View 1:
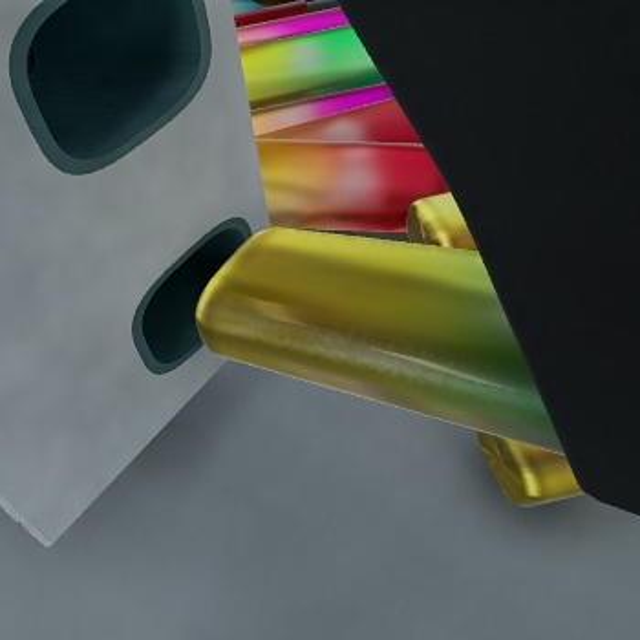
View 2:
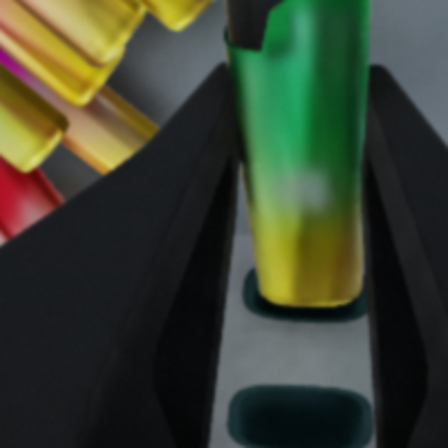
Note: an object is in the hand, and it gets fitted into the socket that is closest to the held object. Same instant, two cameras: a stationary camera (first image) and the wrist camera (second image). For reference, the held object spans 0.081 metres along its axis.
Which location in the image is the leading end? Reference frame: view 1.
(234, 287)
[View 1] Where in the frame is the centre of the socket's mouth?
(200, 296)
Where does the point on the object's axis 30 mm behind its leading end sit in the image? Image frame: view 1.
(456, 331)
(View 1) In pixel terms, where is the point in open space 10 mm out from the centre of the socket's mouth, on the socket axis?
(251, 313)
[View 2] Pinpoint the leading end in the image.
(310, 288)
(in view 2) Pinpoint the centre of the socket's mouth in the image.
(307, 292)
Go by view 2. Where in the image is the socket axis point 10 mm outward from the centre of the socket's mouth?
(310, 267)
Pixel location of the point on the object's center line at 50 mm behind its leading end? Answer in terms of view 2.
(301, 126)
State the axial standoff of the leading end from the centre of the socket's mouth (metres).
0.0082 m
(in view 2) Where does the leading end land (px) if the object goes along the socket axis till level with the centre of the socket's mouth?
(308, 308)
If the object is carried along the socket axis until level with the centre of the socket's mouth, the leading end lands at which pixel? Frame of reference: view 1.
(191, 274)
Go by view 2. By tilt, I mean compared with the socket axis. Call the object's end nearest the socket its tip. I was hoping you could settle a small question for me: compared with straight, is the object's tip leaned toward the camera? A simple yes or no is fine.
No
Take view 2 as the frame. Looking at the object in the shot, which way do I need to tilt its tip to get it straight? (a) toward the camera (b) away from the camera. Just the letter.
a
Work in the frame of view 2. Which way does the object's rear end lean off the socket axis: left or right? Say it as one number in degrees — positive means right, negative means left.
-5.1
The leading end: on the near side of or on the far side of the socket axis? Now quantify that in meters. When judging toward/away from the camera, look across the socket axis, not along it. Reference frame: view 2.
near side, 0.0042 m
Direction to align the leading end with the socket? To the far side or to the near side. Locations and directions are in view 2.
far side
